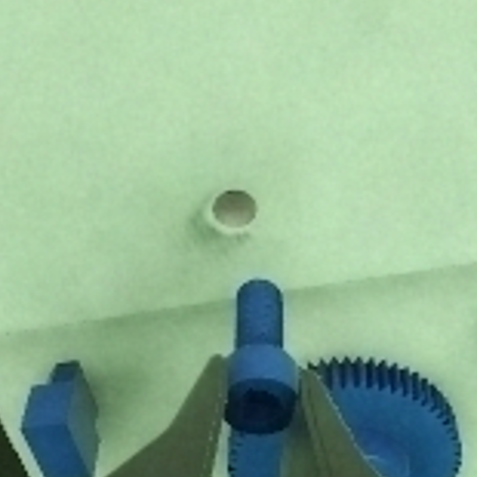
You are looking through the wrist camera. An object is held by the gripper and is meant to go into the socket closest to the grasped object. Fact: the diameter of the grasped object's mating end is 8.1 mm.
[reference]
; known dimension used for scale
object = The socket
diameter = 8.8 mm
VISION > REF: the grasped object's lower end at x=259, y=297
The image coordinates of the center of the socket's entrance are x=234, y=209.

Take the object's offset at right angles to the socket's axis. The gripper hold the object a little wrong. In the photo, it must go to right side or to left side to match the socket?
Left side
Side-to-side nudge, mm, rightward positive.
-5.1 mm
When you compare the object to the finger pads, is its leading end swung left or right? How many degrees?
3 degrees left
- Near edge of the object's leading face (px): x=260, y=278
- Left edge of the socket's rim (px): x=212, y=209
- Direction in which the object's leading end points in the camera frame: [-0.04, -0.63, 0.77]
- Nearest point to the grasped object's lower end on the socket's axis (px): x=230, y=297
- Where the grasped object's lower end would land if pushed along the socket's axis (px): x=259, y=209
